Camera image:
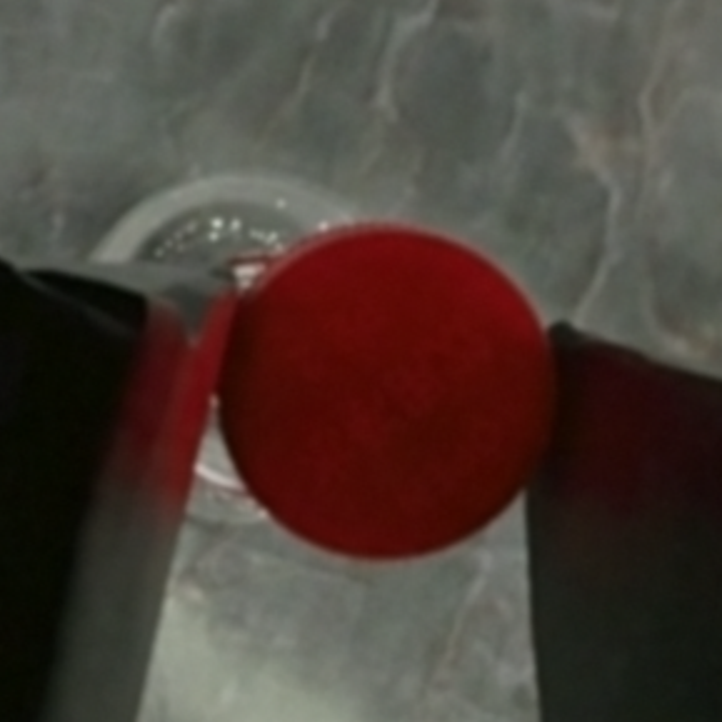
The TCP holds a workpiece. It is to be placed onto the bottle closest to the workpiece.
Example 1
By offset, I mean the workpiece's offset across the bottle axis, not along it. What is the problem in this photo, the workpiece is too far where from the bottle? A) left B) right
B

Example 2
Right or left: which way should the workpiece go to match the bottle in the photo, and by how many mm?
Left, 8.3 mm

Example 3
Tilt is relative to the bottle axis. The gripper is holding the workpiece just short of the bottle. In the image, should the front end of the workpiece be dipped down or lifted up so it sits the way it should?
down

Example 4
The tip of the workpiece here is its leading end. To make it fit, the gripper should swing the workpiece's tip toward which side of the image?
Left

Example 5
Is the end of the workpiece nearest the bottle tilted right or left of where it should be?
right

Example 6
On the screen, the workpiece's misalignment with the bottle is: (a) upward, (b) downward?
(a) upward

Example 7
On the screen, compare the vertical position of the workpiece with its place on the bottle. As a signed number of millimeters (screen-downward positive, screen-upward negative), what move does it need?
+2.5 mm

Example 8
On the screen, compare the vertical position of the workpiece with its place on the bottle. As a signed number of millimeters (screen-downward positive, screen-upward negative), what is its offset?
-2.5 mm
